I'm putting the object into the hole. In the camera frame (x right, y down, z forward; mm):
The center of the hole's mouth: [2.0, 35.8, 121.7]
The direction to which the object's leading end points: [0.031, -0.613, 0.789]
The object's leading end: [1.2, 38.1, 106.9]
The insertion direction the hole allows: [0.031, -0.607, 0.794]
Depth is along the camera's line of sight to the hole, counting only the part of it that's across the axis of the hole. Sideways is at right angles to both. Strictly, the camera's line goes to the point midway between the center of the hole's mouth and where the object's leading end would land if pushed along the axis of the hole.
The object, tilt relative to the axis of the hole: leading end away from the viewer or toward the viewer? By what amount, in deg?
0°
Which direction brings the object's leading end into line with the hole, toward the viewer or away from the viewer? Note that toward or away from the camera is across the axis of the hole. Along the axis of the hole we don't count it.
away
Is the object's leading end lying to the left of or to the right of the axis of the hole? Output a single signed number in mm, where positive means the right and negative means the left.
-0.5
